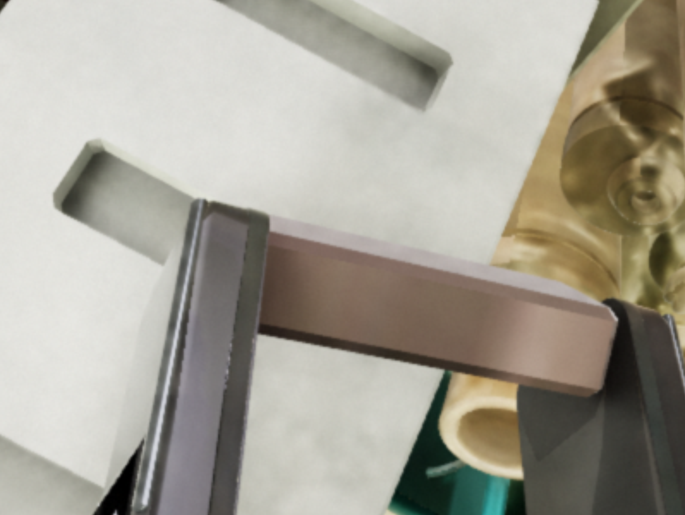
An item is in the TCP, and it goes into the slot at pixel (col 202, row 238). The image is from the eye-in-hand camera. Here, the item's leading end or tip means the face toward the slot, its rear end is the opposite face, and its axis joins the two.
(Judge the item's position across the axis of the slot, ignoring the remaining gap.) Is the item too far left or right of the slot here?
right
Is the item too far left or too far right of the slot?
right
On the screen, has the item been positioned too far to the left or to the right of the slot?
It has been positioned too far to the right.
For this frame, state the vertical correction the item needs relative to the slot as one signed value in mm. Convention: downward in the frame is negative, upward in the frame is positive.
+7.6 mm
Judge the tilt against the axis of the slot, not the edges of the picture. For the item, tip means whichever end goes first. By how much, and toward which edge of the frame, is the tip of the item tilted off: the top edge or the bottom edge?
17.2° toward the top edge
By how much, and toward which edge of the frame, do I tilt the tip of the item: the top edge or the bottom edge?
17.2° toward the bottom edge
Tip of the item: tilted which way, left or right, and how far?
4.7° to the left
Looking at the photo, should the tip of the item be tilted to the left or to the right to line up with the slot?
To the right.
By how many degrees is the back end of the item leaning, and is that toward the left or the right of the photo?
4.7°, toward the right.
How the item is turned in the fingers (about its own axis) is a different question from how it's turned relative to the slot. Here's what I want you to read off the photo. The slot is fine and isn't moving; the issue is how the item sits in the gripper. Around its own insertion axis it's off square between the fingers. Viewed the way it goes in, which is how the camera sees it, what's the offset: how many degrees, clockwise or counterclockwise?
1.7 degrees counterclockwise
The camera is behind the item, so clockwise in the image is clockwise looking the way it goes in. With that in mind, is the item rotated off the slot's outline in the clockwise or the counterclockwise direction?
It's rotated off in the counterclockwise direction.
